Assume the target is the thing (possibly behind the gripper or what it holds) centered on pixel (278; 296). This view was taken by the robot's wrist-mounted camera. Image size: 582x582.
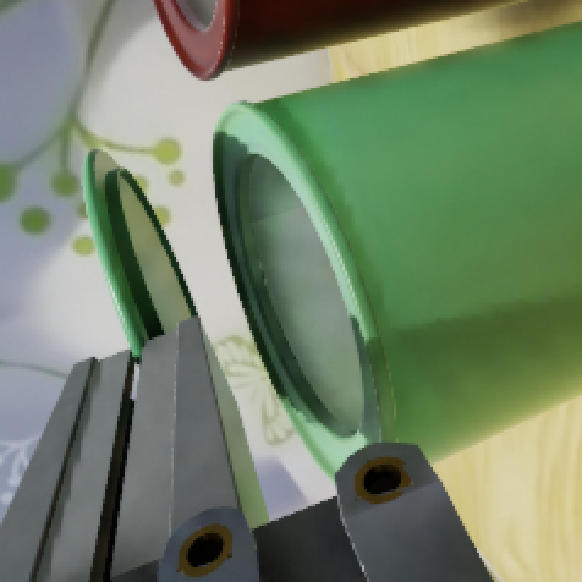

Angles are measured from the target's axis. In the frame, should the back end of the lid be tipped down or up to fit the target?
up
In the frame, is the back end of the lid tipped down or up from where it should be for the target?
down
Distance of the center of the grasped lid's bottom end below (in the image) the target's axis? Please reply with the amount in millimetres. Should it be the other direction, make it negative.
-9
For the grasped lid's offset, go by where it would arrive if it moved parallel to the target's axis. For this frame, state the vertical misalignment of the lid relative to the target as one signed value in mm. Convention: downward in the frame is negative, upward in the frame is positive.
+9 mm
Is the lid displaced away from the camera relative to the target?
Yes
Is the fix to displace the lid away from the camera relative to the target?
No
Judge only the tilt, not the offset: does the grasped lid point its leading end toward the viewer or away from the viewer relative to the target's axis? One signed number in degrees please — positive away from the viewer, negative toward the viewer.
-13
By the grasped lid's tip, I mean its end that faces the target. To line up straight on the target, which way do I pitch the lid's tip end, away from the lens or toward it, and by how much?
Away from the lens, 13°
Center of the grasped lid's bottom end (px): (175, 295)
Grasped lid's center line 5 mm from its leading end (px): (157, 302)
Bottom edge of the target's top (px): (346, 498)
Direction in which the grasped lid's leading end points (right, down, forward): [0.92, -0.38, 0.06]
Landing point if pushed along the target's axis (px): (258, 267)
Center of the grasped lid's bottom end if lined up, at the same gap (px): (189, 327)
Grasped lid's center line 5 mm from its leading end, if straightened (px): (157, 301)
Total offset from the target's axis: 14 mm
